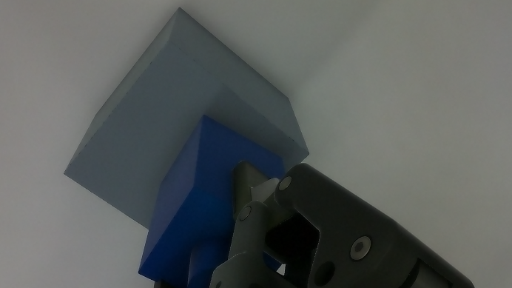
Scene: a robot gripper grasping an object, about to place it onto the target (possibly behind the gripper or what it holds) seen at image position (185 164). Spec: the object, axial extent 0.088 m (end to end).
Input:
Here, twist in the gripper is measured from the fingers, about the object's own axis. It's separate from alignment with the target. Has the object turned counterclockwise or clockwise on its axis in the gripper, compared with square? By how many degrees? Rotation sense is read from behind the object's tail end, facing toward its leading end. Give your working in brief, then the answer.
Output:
Across its leading end, its midline runs from (180,150) to (258,191)
Square in the fingers, that would run from (184,145) to (254,196)
So it's rolled about 9° counterclockwise
Answer: 9° counterclockwise

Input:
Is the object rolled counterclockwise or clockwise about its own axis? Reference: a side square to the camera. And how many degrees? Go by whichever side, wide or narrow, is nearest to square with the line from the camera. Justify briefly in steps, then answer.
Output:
Across its leading end, its midline runs from (180,150) to (258,191)
Square to the camera, that would run from (175,170) to (265,173)
So it's rolled about 29° clockwise
Answer: 29° clockwise

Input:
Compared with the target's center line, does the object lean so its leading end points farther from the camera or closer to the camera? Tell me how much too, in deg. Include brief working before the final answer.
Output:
If it were straight, the object would be seen about 28° from end-on
It's seen about 27° from end-on
Its tail end leans 28 - 27 = 1° closer to the camera, so its leading end points farther from the camera
Answer: 1° farther

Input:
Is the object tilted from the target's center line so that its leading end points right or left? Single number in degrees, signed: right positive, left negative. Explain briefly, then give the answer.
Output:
Leading end at (220,171)
50 mm back along its center line: (218,228)
If it were straight, that would be at (221,230)
The difference has a component of 3.6 px left
At about 2.46 px/mm, that's 3.6 / 2.46 = 1.5 mm
Its tail end leans asin(1.5 / 50) = 2° that way, so its leading end points right
Answer: 2

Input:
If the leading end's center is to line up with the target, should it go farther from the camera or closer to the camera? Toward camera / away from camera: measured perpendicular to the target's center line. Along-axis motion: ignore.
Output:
farther

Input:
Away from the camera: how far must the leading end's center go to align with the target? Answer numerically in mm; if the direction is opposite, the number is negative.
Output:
1.4

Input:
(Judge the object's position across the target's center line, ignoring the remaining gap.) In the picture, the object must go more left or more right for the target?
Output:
More left

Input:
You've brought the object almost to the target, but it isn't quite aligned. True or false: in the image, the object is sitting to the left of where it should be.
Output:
False

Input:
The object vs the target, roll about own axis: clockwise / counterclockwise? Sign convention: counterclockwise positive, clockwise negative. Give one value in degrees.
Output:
10
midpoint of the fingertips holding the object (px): (219,215)
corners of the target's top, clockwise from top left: (168,38), (311,153), (198,263), (62,174)
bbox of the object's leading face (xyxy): [159, 113, 282, 223]
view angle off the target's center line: 28°
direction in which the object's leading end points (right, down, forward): [0.03, -0.45, 0.89]
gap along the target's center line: 9.3 mm
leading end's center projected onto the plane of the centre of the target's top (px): (220,162)
